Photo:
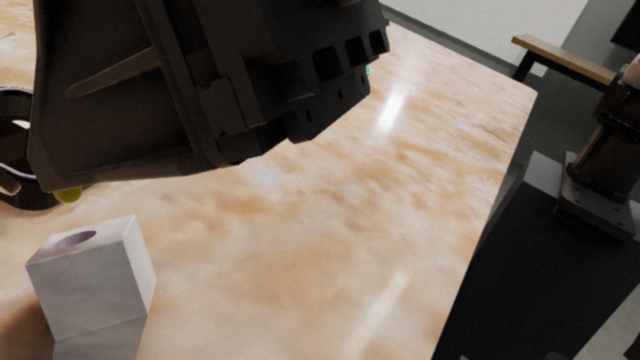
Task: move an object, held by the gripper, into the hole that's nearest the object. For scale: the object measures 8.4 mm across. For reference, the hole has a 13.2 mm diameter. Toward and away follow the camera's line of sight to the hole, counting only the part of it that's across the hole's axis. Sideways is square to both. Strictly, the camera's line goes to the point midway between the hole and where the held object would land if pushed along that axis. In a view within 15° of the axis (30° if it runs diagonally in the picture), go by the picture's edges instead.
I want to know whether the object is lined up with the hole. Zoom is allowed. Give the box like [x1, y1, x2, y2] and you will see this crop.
[40, 170, 160, 290]
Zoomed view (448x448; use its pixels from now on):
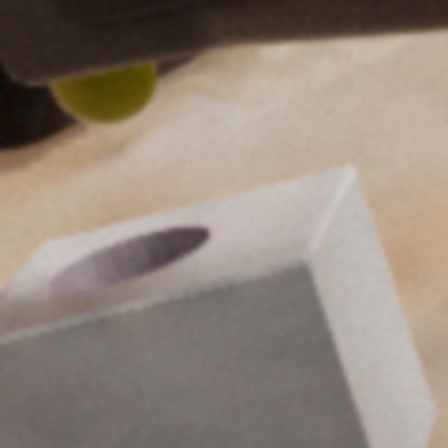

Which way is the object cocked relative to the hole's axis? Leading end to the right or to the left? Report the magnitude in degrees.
Right, 1 degree

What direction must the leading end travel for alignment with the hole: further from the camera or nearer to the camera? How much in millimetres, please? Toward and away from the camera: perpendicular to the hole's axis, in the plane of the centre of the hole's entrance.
Further, 7.0 mm

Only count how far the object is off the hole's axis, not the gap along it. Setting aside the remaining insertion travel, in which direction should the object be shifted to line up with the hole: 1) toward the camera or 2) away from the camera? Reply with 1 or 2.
2

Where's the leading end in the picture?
(122, 121)

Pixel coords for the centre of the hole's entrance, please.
(131, 258)

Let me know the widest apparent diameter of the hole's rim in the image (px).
170 px

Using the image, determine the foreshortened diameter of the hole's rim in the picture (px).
39 px

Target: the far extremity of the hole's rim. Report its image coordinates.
(125, 240)

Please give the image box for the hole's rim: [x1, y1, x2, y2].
[49, 226, 210, 292]

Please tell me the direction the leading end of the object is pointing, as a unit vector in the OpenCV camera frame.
[0.21, 0.93, 0.29]

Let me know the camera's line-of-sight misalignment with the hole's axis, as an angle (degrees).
75 degrees

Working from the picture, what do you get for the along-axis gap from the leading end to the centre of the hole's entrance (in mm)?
13.2 mm

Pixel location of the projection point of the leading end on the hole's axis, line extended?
(79, 117)

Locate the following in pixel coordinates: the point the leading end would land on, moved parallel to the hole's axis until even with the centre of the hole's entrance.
(174, 265)

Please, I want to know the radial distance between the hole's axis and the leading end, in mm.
7.6 mm
